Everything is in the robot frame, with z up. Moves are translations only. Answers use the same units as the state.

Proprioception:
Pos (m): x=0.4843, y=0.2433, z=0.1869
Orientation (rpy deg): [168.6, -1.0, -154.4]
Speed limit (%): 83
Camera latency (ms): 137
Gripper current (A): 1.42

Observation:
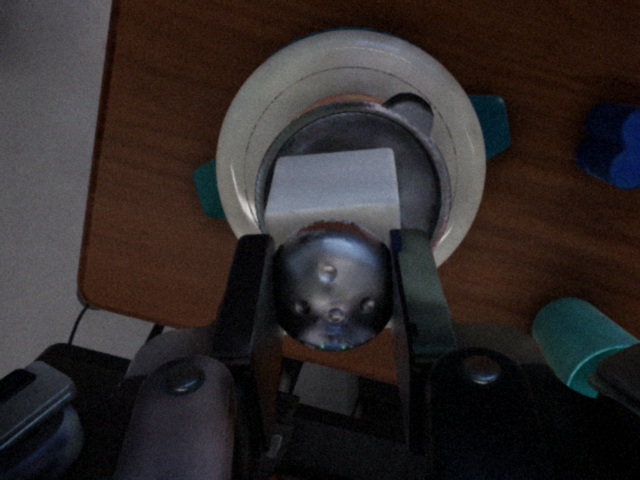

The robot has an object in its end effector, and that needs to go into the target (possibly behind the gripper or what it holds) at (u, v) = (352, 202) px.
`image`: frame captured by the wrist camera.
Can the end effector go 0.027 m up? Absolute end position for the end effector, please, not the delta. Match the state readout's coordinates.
x=0.4843, y=0.2433, z=0.2139

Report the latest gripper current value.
1.42 A
